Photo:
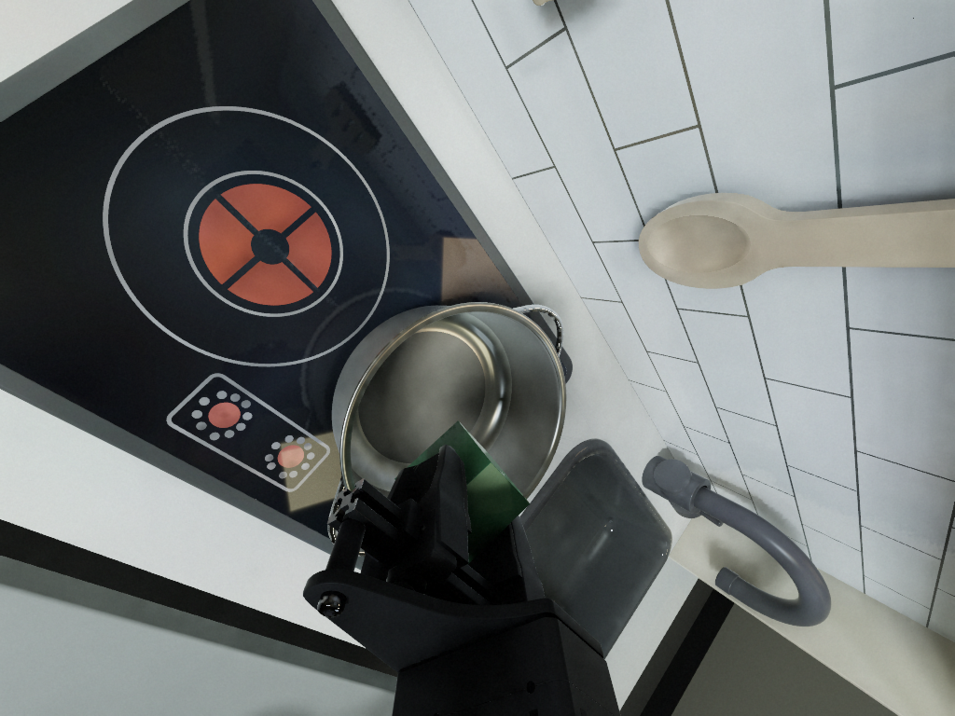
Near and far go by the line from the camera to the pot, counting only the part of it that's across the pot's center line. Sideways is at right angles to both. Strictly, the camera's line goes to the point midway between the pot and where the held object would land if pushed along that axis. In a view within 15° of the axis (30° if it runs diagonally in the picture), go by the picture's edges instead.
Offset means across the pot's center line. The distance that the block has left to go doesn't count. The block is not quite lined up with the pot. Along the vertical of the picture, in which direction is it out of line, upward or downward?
Downward
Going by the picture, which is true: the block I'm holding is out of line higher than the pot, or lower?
lower
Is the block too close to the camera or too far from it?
Too close
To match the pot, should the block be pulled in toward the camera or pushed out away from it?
Pushed out
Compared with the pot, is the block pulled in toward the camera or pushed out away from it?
Pulled in
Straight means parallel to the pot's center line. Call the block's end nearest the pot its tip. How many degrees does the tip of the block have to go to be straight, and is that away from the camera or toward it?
8°, toward the camera
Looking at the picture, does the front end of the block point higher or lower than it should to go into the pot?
higher
